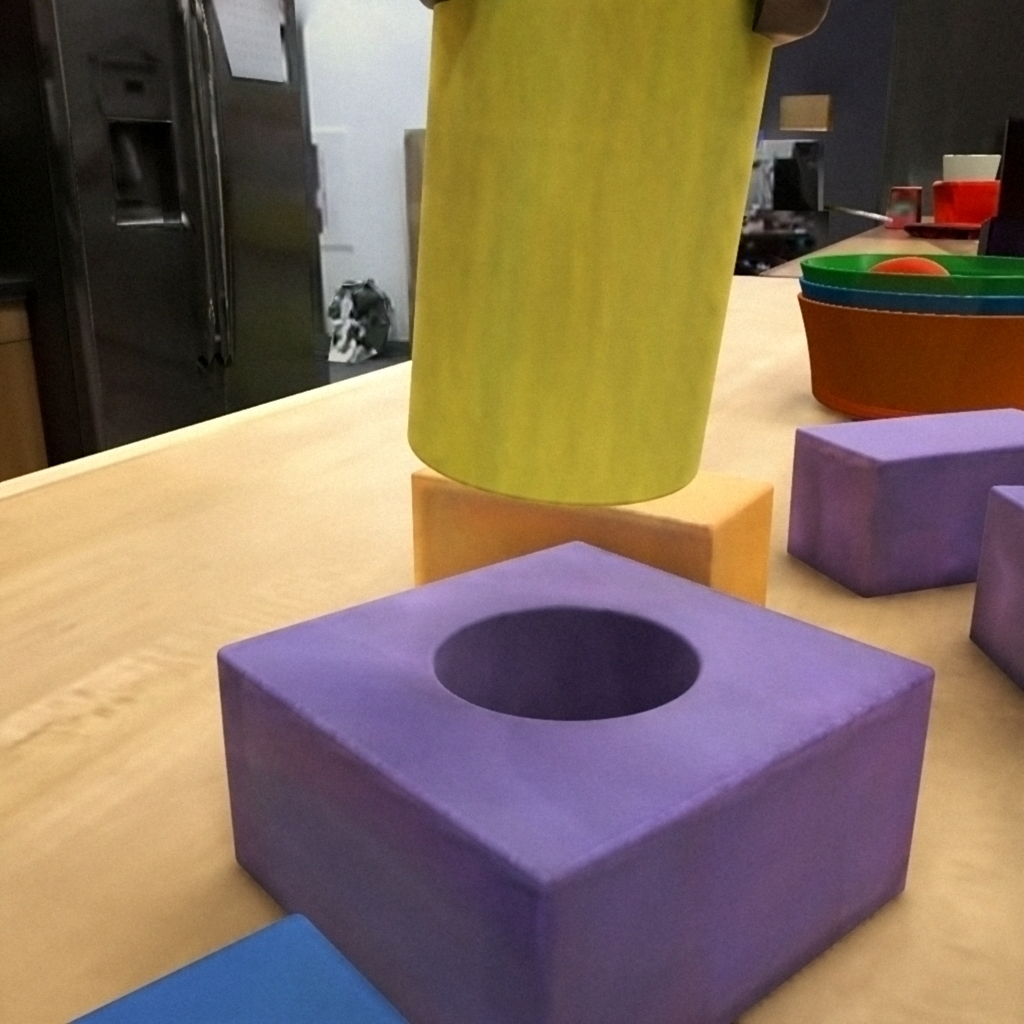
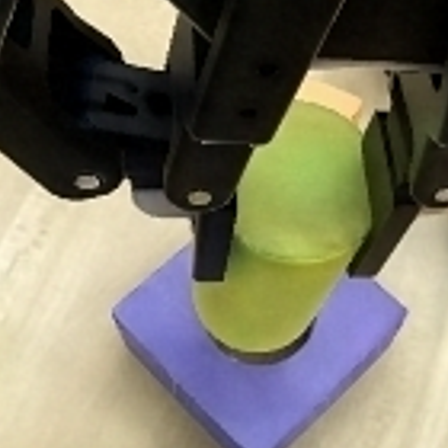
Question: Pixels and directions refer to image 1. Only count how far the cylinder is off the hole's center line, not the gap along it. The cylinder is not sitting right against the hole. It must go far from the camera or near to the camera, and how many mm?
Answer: Far from the camera, by 6.8 mm.
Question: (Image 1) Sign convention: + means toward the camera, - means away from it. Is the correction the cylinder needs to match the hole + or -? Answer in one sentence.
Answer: The correction is -.
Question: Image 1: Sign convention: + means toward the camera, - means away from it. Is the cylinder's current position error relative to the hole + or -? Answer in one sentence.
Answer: The error is +.
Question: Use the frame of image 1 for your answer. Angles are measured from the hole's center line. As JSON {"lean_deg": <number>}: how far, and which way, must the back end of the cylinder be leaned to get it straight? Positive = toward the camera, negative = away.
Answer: {"lean_deg": -5}
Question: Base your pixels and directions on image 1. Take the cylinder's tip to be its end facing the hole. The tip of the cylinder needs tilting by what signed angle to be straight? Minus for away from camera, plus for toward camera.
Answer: +5°
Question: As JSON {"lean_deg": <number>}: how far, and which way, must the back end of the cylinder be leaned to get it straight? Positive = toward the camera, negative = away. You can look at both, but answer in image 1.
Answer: {"lean_deg": -5}
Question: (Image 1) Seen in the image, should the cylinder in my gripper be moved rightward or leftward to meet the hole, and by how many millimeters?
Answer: Rightward, 2.2 mm
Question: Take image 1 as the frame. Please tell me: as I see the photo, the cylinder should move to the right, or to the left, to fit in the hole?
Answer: To the right
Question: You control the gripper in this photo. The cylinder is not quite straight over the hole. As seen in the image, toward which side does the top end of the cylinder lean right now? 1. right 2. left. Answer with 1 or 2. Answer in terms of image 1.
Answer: 1
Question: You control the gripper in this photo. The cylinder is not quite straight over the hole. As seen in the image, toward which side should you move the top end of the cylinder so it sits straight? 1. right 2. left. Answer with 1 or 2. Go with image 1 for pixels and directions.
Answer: 2
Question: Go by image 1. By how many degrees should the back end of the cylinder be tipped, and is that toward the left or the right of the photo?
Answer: 6°, toward the left.
